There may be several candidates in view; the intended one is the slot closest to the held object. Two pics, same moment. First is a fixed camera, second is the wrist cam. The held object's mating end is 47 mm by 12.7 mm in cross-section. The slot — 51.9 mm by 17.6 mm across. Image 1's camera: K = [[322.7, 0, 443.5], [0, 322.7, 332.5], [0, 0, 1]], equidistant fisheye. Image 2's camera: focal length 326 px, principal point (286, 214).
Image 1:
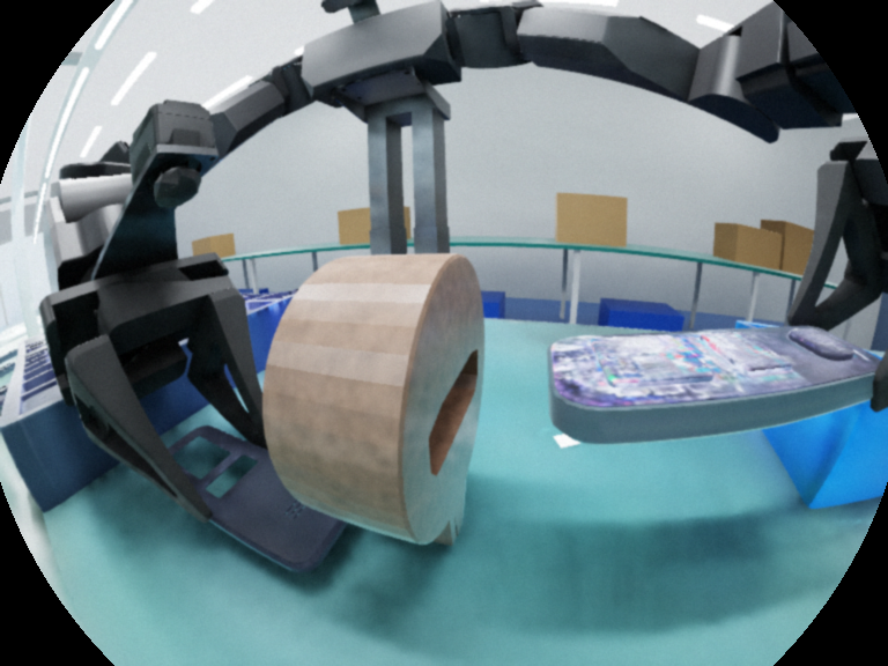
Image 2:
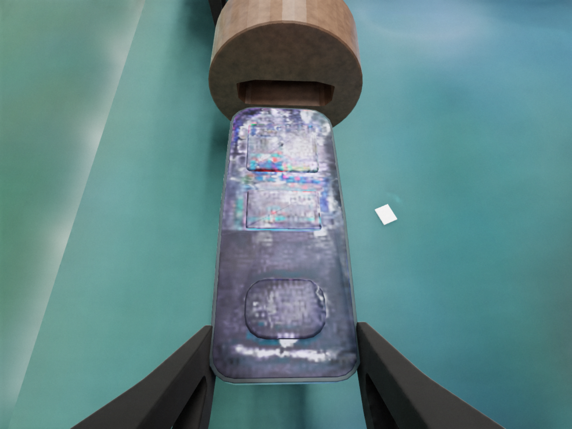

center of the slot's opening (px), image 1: (459, 401)
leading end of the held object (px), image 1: (548, 380)
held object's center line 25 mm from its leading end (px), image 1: (641, 376)
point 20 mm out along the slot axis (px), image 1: (529, 409)
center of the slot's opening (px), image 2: (285, 93)
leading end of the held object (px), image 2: (281, 114)
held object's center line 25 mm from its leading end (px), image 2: (281, 153)
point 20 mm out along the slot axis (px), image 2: (285, 122)
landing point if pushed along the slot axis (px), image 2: (281, 77)
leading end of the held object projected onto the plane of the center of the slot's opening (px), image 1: (457, 372)
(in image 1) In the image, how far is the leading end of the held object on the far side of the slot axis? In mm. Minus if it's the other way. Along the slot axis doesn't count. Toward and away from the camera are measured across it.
-7
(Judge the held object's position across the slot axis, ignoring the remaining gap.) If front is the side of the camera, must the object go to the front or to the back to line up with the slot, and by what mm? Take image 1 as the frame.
To the back, 7 mm.
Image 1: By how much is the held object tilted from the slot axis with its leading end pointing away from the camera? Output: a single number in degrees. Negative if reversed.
1.8
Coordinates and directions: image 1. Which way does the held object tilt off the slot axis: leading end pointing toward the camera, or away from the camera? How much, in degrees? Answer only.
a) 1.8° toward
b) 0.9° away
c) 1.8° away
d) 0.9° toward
c
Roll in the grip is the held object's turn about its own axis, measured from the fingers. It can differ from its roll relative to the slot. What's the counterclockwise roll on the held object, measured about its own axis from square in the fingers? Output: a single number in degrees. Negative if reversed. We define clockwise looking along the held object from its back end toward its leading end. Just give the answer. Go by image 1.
-5.2
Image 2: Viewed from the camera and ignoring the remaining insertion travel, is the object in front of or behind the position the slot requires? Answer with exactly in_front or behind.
in_front
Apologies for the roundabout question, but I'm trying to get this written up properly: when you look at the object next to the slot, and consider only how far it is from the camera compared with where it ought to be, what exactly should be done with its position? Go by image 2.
Move it farther from the camera
